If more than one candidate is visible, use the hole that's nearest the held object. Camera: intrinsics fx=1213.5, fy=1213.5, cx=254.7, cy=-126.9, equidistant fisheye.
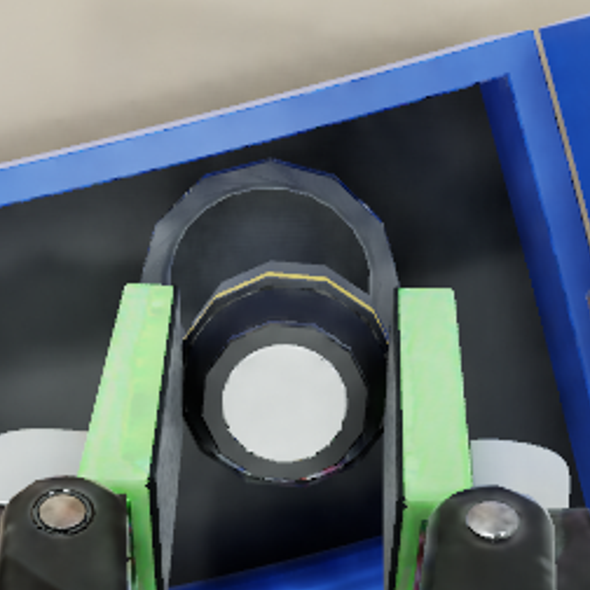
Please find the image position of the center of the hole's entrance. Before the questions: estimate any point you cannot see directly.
(269, 289)
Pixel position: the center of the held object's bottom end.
(288, 358)
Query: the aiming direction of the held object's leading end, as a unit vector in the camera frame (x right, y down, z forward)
[0.05, 0.17, 0.98]
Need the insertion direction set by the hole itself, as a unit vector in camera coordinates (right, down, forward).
[0.03, 0.16, 0.99]
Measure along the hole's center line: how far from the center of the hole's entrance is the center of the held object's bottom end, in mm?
Hard to tell when looking along the axis: probably 3 to 23 mm. A side view would settle it.
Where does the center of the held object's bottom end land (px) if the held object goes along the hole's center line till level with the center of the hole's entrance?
(289, 339)
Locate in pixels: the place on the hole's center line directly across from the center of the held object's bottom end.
(267, 305)
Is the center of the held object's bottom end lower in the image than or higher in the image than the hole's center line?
Lower
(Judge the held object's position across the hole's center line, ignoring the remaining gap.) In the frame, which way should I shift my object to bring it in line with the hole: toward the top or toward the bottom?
top
